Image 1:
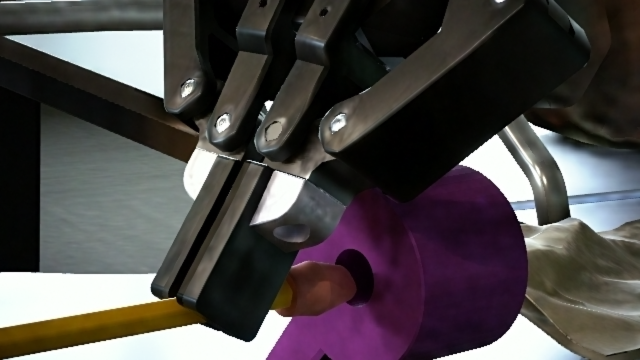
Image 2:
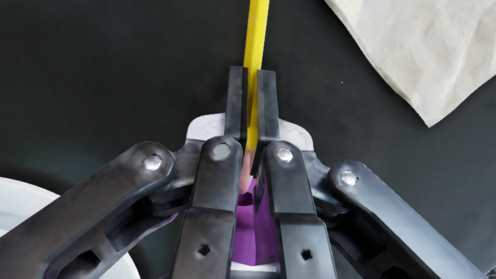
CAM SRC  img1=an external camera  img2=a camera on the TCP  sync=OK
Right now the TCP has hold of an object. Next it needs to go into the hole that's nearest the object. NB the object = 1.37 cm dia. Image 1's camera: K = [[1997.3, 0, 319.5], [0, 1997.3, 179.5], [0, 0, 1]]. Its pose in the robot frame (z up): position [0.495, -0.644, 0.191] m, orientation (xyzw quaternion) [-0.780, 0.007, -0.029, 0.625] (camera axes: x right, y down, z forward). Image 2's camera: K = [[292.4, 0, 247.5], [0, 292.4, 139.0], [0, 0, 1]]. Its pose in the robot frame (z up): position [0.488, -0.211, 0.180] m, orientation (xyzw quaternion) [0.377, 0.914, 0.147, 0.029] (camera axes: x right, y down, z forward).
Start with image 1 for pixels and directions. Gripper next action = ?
Move the object 0.8 mm up in the image and 1.4 mm away from the camera. Then guide it straight in.
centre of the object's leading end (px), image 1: (350, 281)
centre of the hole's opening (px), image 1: (353, 277)
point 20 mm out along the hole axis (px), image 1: (293, 290)
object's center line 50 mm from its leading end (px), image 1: (192, 309)
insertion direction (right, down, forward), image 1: [0.74, -0.12, 0.66]
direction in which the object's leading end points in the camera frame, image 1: [0.74, -0.10, 0.66]
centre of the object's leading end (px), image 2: (237, 192)
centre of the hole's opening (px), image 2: (240, 197)
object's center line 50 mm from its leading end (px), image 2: (250, 82)
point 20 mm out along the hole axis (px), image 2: (245, 157)
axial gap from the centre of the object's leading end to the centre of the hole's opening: 2.7 mm
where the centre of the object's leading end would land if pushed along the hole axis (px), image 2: (237, 197)
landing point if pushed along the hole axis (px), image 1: (357, 280)
